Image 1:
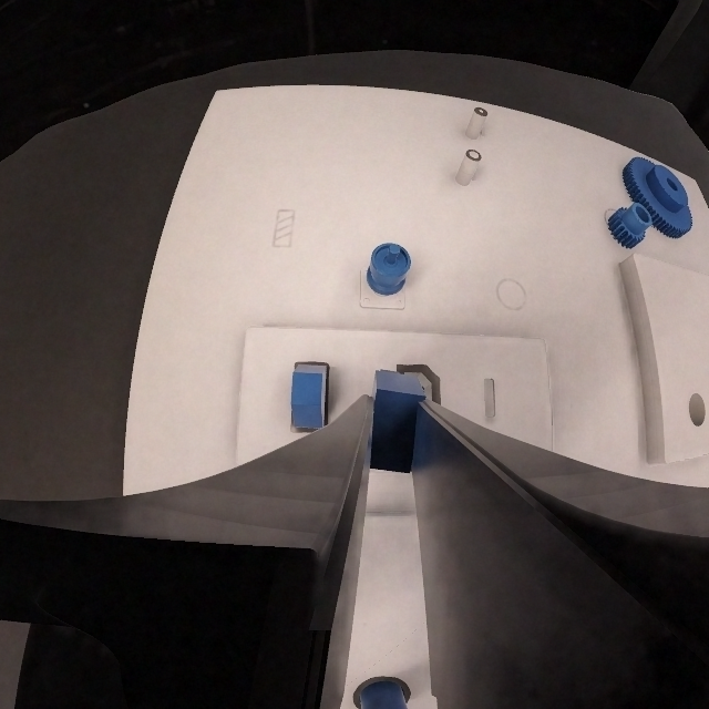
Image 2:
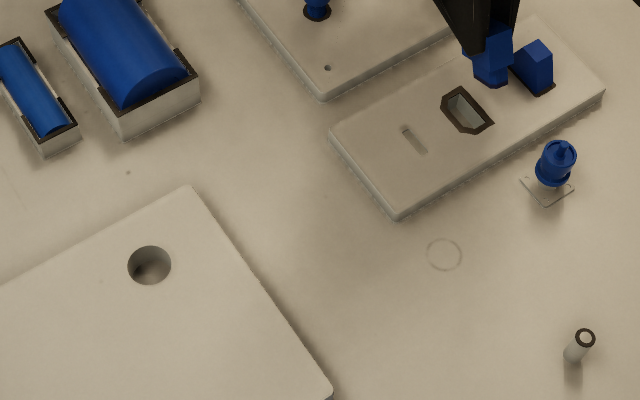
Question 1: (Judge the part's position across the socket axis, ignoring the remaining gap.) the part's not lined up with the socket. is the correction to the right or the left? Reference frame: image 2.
to the left
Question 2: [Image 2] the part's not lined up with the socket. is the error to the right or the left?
to the right
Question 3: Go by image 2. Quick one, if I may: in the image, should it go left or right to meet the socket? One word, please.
left
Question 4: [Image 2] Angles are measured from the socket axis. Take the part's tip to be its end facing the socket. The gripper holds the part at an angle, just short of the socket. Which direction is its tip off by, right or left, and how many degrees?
Right, 18.9 degrees
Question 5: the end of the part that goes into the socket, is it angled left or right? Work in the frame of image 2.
right
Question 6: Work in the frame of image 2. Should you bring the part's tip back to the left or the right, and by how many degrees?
The left, 18.9°
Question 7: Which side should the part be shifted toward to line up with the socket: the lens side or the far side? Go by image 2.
the lens side
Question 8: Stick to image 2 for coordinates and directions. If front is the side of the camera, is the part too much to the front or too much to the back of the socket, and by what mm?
Too much to the back, 10.8 mm.
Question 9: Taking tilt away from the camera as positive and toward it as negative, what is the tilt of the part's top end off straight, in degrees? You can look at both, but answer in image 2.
+21.1°
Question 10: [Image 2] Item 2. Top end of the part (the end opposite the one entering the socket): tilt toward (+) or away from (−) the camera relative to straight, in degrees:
-21.1°
